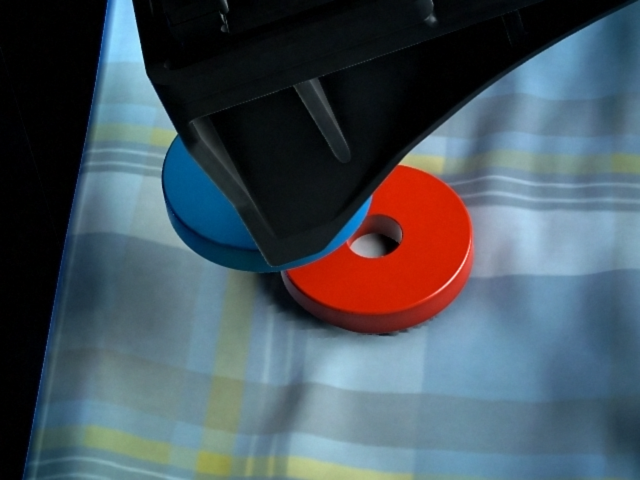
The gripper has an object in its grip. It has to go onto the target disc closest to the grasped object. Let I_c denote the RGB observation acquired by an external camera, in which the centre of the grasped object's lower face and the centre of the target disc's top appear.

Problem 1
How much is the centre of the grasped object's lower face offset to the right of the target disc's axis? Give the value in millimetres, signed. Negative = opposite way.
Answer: -21.7
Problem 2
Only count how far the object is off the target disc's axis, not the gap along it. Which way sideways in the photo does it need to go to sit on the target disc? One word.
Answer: right
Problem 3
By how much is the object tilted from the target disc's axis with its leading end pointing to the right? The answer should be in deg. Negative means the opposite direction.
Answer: -1
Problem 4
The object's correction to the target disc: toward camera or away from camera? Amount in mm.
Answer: Away from camera, 7.9 mm.
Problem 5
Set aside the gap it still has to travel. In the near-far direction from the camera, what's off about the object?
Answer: It's too near the camera.
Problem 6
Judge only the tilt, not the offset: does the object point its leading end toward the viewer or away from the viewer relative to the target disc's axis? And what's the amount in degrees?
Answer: away, 1 degree
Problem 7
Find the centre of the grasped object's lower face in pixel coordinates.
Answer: [269, 191]
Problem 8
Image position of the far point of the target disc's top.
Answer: [362, 162]
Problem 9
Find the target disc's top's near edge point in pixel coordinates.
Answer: [386, 313]
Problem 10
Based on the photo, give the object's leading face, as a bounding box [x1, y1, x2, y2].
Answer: [166, 114, 372, 273]
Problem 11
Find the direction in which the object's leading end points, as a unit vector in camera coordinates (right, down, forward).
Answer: [0.08, 0.62, 0.78]
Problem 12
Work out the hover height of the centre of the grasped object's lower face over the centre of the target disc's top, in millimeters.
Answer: 29.4 mm
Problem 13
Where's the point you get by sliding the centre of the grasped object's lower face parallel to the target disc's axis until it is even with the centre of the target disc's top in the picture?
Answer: [284, 275]
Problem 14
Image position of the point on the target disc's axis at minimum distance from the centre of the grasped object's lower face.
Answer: [364, 150]
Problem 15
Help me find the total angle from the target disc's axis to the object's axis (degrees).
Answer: 1 degree
